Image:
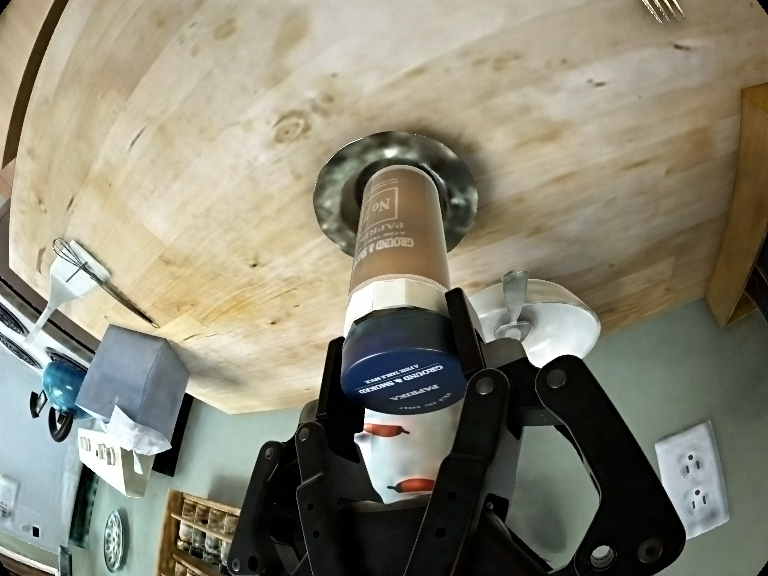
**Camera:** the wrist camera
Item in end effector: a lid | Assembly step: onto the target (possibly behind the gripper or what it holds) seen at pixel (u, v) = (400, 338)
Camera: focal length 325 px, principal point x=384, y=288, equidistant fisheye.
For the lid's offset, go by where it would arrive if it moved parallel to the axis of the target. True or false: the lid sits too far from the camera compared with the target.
True

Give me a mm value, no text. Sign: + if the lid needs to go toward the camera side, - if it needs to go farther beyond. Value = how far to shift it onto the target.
1.9

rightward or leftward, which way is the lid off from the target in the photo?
rightward

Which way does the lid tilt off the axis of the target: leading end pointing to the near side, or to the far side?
Far side

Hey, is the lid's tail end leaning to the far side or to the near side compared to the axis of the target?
Near side

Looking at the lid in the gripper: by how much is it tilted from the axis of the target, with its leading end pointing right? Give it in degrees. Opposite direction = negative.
-1
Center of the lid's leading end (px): x=407, y=353
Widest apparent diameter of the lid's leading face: 129 px
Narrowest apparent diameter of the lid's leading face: 75 px
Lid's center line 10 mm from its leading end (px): x=408, y=374
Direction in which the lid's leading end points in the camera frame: [0.02, -0.69, 0.73]
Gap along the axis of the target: 5.9 mm
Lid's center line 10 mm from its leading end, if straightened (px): x=407, y=376
